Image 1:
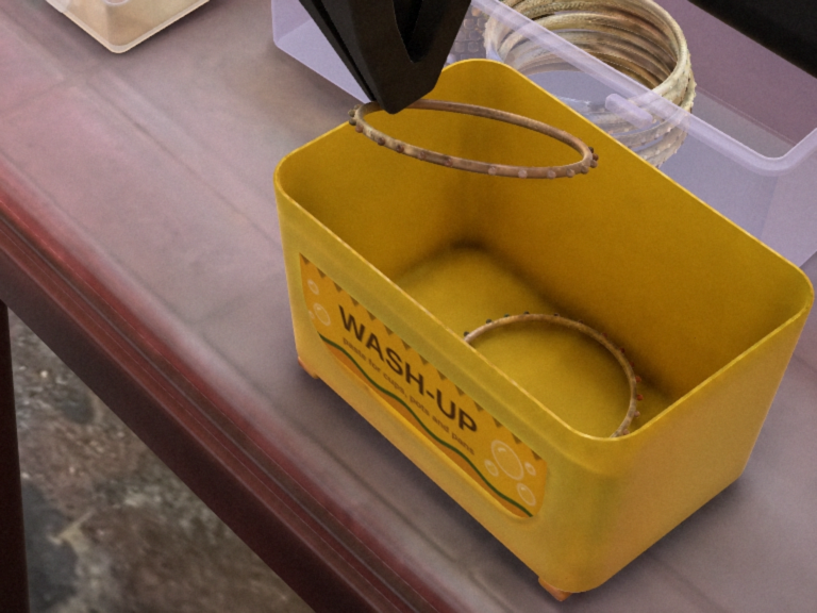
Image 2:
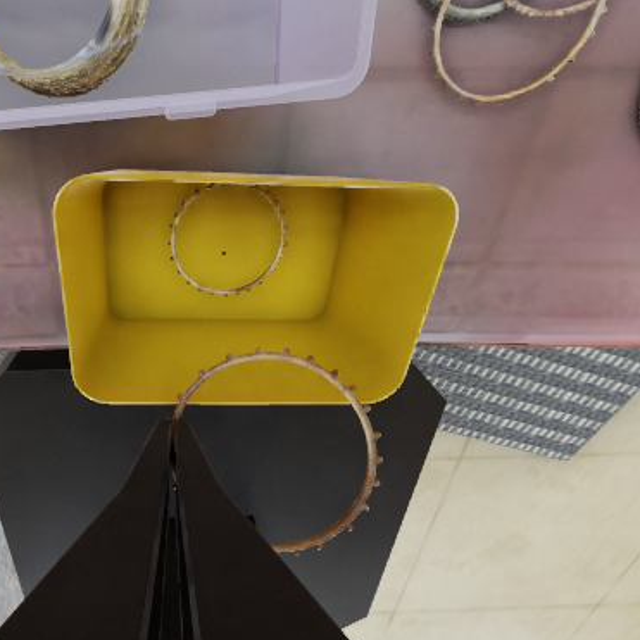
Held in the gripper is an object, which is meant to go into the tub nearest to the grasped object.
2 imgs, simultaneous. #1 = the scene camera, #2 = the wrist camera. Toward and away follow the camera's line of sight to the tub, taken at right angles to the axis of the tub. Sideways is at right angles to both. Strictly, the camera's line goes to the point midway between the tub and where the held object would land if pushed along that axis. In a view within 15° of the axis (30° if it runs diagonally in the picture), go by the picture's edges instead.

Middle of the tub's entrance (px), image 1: (535, 231)
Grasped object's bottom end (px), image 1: (472, 141)
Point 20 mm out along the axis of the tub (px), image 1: (542, 171)
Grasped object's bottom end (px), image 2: (267, 450)
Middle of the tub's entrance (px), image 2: (248, 306)
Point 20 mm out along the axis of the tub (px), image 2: (261, 333)
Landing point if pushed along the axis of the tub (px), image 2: (239, 367)
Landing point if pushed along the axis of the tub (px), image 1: (462, 274)
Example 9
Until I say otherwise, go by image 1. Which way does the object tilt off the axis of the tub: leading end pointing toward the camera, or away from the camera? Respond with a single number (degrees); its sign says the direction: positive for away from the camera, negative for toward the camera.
-26
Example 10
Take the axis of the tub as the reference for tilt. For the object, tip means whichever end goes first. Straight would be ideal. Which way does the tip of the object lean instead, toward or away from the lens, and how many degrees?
Toward the lens, 26°
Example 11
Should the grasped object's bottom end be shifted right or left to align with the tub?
Right
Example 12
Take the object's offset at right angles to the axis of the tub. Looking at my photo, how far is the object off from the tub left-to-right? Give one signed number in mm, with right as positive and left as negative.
-17 mm
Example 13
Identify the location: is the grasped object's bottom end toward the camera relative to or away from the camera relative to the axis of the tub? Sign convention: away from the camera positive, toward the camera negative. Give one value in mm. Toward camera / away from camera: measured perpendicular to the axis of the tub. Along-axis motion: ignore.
-18
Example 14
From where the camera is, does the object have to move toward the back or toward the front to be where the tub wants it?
back
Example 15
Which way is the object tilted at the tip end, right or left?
Left
